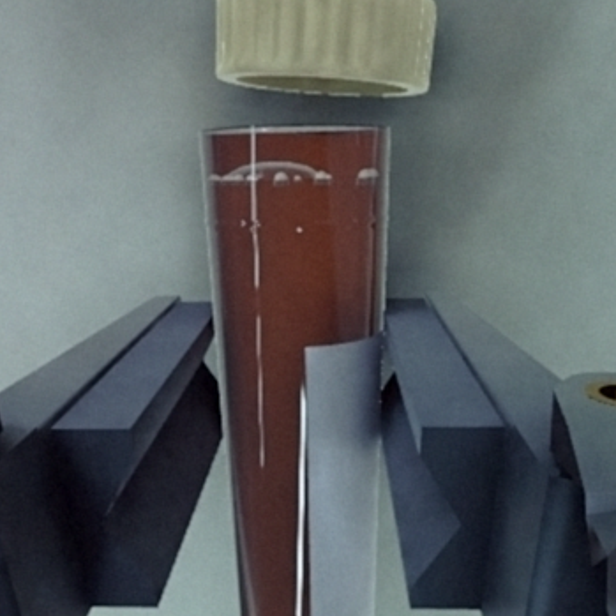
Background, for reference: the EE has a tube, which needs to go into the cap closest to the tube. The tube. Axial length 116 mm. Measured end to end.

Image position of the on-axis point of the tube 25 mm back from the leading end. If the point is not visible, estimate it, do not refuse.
(298, 304)
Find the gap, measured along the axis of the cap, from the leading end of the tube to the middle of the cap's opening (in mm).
7
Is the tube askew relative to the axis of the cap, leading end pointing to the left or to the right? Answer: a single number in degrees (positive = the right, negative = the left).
-4
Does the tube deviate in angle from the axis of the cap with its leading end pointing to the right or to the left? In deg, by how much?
4° left
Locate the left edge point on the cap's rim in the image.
(235, 79)
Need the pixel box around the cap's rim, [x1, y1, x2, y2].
[236, 73, 408, 94]
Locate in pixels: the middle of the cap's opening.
(321, 85)
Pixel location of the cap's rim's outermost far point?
(320, 92)
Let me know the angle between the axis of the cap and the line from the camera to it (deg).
85
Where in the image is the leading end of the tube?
(294, 129)
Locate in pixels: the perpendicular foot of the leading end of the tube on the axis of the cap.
(318, 134)
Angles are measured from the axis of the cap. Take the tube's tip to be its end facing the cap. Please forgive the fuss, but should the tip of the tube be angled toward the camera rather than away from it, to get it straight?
Yes
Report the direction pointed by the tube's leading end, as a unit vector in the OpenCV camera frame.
[-0.02, -0.91, -0.41]
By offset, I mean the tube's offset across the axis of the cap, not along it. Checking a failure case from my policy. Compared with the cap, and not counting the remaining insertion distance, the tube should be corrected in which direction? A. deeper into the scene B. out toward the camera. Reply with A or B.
A
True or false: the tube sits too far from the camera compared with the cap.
False
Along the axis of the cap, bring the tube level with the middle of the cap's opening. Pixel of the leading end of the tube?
(297, 71)
